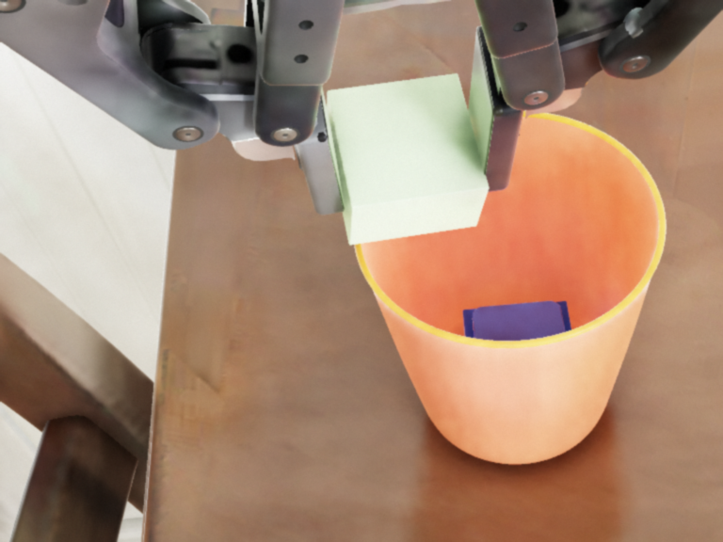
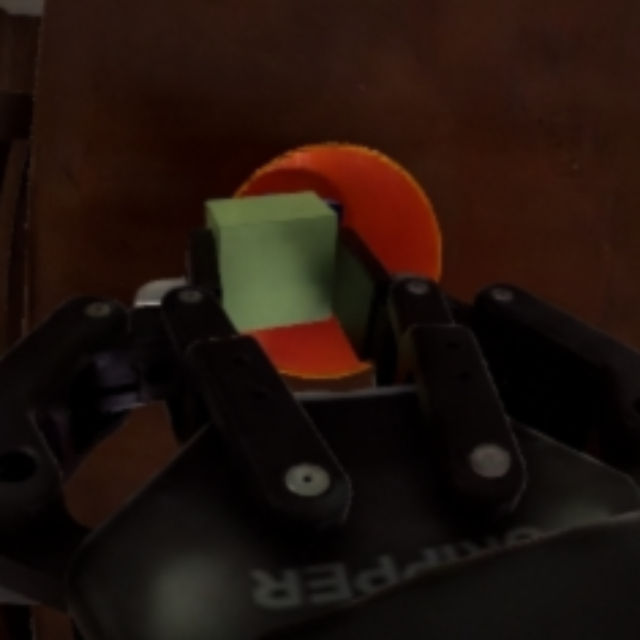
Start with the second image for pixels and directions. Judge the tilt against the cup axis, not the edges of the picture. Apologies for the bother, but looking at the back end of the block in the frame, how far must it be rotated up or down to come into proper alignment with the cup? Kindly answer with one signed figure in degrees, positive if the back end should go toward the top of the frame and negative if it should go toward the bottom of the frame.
+14.2°
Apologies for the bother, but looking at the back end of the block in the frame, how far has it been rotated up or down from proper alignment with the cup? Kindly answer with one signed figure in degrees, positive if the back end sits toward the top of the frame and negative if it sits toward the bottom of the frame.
-14.2°
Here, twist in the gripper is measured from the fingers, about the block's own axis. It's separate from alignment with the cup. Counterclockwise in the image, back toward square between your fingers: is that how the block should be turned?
No
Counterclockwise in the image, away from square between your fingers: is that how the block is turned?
Yes
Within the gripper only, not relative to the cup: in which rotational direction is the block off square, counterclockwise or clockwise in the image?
Counterclockwise
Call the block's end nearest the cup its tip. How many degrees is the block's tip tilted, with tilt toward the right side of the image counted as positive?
-9.1°
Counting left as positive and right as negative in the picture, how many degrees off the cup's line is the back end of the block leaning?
-9.1°
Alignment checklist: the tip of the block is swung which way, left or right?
left
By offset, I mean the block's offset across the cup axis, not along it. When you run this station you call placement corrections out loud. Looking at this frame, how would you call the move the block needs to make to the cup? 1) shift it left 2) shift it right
2
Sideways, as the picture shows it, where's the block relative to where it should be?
Too far left
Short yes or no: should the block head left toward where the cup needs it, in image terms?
No
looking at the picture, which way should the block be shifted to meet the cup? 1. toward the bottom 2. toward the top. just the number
1
